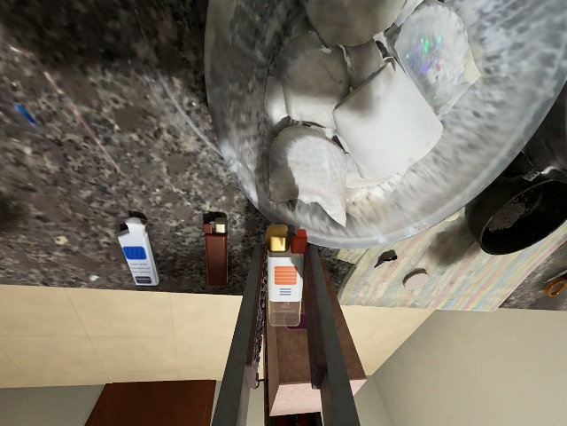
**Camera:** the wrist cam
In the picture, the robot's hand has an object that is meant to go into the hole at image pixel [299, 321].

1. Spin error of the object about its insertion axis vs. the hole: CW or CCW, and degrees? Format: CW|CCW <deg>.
CW 5.8

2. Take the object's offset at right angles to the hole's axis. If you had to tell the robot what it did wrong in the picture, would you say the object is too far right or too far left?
I'd say it's too far left.

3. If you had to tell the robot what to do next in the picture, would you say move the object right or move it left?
I'd say move it right.

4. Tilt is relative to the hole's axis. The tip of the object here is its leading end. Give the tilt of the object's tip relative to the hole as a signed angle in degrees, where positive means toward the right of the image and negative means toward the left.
+8.4°

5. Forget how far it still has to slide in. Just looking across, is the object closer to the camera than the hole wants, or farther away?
closer

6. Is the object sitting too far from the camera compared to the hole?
No

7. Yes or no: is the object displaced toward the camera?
Yes
